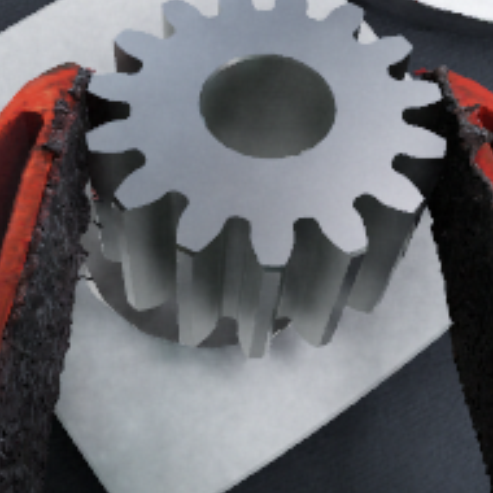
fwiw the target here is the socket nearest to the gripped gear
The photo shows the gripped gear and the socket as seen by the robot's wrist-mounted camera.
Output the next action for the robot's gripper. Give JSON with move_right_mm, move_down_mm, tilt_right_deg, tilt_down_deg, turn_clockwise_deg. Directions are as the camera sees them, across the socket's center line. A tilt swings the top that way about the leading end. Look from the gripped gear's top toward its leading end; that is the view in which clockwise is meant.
{"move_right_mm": -5.6, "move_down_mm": -4.7, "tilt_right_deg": -1, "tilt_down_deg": 20, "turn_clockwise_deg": 0}
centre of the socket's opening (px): (211, 198)
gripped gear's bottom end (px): (253, 218)
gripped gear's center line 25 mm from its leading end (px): (267, 105)
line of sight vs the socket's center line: 13°
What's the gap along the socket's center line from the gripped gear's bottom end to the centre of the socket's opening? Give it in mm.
Unclear from nearly end-on: roughly 5 to 17 mm. A look from the side would help.
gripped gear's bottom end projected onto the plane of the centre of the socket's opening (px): (250, 228)
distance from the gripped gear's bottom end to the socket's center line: 7.3 mm
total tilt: 20°
